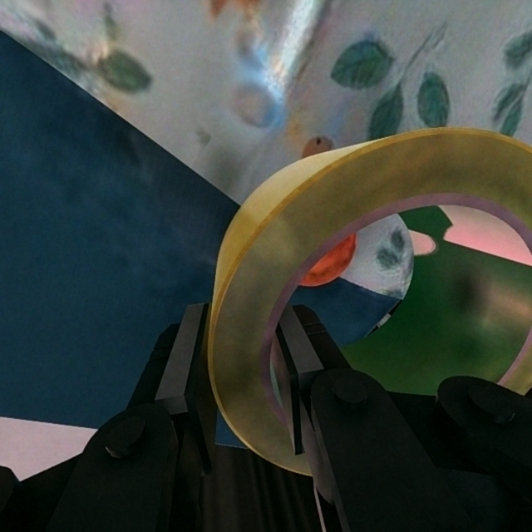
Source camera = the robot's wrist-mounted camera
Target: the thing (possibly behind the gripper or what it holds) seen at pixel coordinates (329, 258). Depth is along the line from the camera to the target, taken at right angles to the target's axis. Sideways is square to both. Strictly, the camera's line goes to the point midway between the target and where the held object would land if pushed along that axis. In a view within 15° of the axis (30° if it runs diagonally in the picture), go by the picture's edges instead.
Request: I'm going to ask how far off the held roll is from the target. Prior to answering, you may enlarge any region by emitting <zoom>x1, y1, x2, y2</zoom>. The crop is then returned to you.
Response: <zoom>180, 110, 490, 420</zoom>
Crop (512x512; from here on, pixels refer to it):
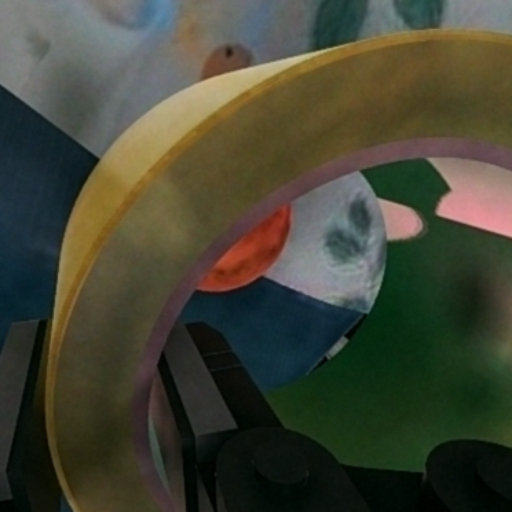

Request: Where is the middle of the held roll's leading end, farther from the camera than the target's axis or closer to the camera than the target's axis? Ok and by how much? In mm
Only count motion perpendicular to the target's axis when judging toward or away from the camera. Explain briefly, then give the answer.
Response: Leading end at (257, 280), target at (246, 245)
Gap along the axis ≈ 8.8 mm
Pushed straight on, it lands at (242, 265)
Its miss has a component of 10.7 px farther from the camera
Scale that way ≈ 2.84 px/mm
Offset = 10.7 / 2.84 = 3.8 mm
Final answer: farther, 3.8 mm

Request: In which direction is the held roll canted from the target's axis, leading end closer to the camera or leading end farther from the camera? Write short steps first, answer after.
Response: Leading end at (257, 280)
30 mm back along its center line: (318, 338)
If it were straight, that would be at (328, 351)
The difference has a component of 14.3 px closer to the camera
At about 3.32 px/mm, that's 14.3 / 3.32 = 4.3 mm
Its tail end leans asin(4.3 / 30) = 8° that way, so its leading end points farther from the camera
Final answer: farther

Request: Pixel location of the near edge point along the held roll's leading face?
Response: (110, 145)

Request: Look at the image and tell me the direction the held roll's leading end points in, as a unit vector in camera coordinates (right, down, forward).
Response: [-0.15, -0.34, 0.93]

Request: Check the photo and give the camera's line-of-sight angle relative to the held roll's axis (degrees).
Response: 33°
